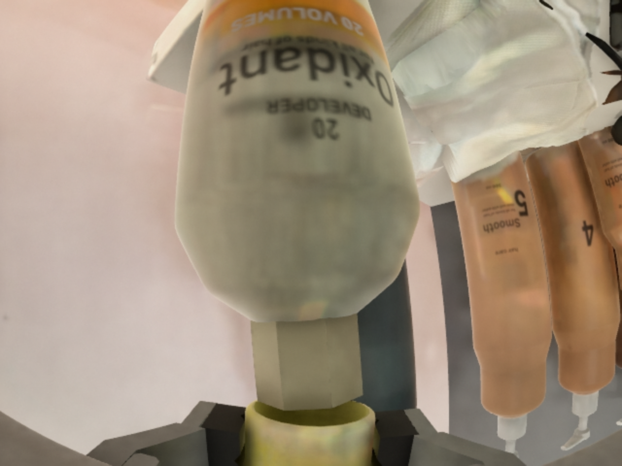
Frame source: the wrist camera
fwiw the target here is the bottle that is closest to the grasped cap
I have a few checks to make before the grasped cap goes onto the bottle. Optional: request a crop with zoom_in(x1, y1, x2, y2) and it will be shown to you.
zoom_in(170, 246, 390, 466)
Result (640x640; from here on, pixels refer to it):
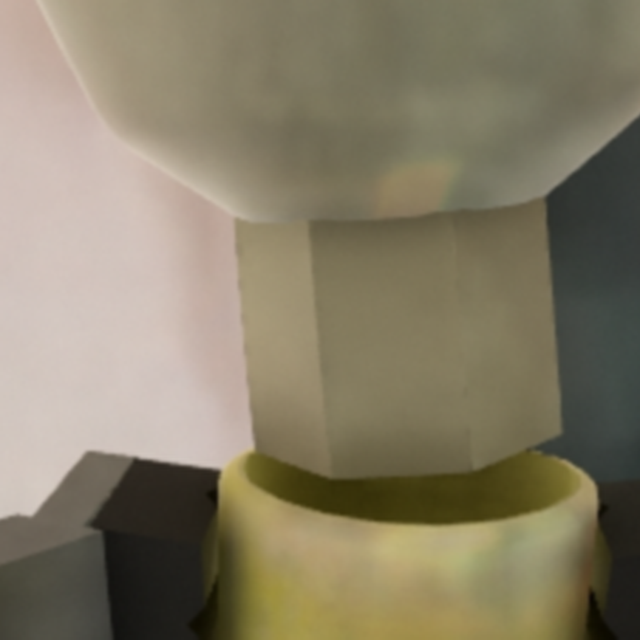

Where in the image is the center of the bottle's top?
[410, 429]

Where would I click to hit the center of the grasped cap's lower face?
[409, 472]

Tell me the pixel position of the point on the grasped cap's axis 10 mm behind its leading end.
[404, 570]

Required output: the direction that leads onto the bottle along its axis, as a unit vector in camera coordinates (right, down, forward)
[-0.08, -0.97, 0.21]

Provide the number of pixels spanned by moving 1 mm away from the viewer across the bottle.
3.0

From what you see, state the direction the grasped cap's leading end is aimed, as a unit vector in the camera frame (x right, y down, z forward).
[0.05, -0.96, 0.28]

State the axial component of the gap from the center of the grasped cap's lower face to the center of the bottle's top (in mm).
3.8

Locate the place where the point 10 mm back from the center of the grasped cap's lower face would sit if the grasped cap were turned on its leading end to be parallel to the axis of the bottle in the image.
[418, 567]

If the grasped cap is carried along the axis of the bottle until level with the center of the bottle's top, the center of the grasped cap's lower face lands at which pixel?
[406, 434]

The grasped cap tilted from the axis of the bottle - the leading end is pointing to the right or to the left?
Right

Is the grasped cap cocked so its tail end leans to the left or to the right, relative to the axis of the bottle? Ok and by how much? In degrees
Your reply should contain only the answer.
7 degrees left

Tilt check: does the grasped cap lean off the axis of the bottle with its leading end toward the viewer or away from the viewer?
Away

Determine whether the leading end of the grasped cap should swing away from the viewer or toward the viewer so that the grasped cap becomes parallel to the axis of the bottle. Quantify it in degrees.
4 degrees toward

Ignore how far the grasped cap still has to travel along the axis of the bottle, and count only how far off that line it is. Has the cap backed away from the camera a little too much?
No

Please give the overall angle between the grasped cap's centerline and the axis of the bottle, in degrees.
8

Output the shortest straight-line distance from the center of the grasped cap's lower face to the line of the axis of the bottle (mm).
1.7
